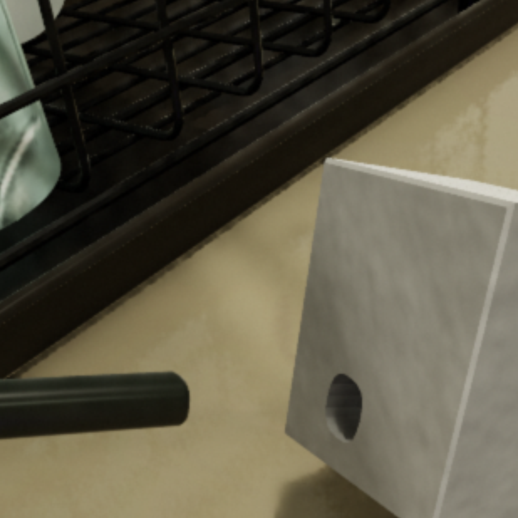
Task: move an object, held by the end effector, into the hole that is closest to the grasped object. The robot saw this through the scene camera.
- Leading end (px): [183, 398]
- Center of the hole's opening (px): [343, 408]
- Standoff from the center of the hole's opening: 26.2 mm
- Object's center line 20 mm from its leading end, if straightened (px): [49, 398]
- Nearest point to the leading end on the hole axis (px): [194, 409]
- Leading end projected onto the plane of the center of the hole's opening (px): [330, 397]
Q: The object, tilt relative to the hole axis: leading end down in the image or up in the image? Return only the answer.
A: Up
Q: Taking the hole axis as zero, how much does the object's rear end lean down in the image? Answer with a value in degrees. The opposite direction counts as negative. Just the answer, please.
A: 3.1
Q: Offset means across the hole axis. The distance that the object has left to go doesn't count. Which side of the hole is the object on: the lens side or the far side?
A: the far side
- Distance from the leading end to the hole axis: 4.2 mm
